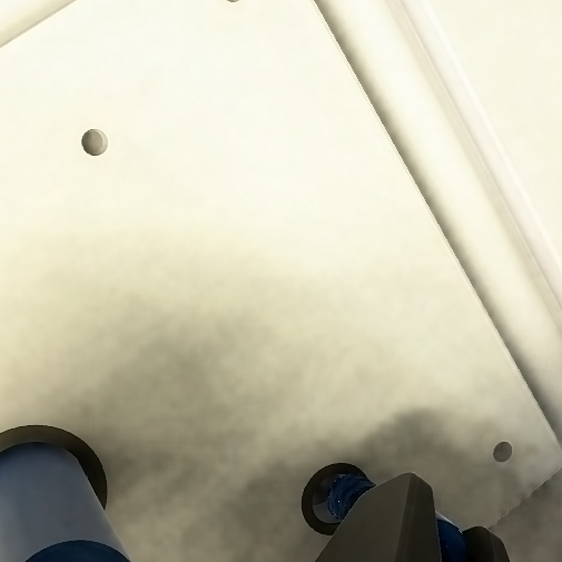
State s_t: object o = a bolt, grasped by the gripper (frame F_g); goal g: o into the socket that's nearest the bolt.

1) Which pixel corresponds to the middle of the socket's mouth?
[337, 499]
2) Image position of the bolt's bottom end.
[348, 495]
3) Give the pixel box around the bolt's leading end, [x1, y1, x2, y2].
[325, 472, 371, 519]
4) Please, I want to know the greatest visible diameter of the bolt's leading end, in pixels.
50 px
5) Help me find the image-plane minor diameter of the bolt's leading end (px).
43 px
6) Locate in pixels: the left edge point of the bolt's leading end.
[325, 498]
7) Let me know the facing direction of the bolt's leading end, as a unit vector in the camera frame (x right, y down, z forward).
[-0.38, -0.19, 0.91]
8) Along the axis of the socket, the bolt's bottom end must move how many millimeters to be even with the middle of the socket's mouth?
2 mm
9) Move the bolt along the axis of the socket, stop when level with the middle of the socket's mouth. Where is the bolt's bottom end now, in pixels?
[343, 491]
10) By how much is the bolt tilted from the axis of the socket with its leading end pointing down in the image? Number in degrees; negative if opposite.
0
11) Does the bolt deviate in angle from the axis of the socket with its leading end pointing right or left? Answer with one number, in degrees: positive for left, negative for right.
1
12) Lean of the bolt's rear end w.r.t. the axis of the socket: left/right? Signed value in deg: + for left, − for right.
-1
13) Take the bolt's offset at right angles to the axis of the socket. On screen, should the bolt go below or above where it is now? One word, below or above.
below
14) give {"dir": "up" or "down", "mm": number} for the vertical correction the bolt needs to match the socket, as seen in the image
{"dir": "down", "mm": 1}
